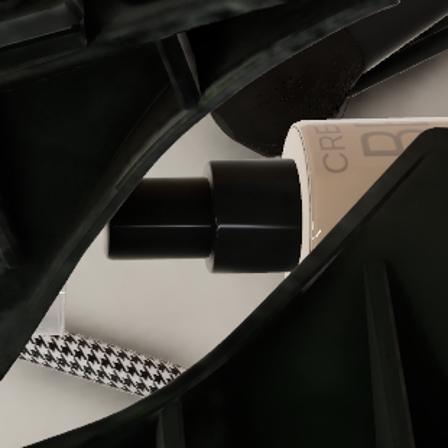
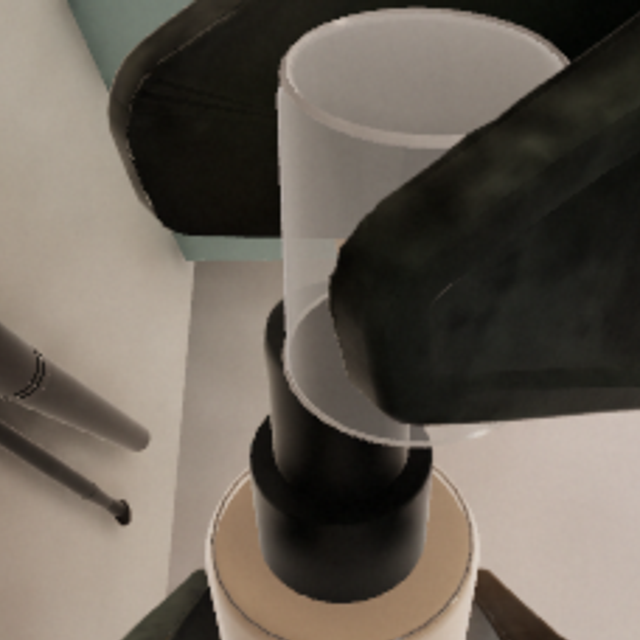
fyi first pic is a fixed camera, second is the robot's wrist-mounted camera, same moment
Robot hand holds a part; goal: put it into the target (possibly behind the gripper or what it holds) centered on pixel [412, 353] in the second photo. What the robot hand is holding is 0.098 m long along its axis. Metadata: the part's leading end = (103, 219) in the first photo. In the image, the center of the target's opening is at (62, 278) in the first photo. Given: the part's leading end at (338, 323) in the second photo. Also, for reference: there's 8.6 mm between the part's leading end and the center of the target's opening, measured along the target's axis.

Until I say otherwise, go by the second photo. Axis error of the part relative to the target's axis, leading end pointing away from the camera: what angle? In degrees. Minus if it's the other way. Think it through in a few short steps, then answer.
Leading end at (338, 323)
50 mm back along its center line: (343, 581)
If it were straight, that would be at (343, 592)
The difference has a component of 10.5 px away from the camera
At about 5.87 px/mm, that's 10.5 / 5.87 = 1.8 mm
Its back end leans asin(1.8 / 50) = 2° that way, so its leading end points toward the camera
=> -2
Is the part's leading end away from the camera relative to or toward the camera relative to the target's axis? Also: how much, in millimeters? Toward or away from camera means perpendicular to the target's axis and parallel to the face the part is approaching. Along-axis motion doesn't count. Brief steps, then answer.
The second photo: leading end at (338, 323), target at (412, 353)
The first photo: leading end at (103, 219), target at (62, 278)
Let g be the gap along the axis, d the offset away from the second photo's camera, and s the offset to the right in the second photo
s ≈ -7.1 mm
In the second photo it looks -2.7 mm out along the axis: 0.75 g - 0.66 d - 0.04 s = -2.7
In the first photo it looks -11.5 mm across the axis (down is positive): -0.96 d - 0.29 s = -11.5
Solving: g = 8.5 mm, d = 14.1 mm
=> 14.1 mm away
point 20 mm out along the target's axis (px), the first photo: (166, 279)
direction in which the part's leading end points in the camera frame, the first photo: [-1.00, 0.03, -0.05]
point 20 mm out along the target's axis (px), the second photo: (404, 498)
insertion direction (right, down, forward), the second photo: [0.02, -0.71, -0.70]
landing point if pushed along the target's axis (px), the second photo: (337, 256)
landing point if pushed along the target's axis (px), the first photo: (60, 219)
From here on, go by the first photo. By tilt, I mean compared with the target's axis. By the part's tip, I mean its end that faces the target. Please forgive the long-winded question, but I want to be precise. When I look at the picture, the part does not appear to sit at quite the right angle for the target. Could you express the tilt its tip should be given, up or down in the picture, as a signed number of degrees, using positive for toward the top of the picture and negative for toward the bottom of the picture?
+2°
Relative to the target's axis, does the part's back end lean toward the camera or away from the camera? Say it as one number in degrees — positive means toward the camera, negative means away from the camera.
-1
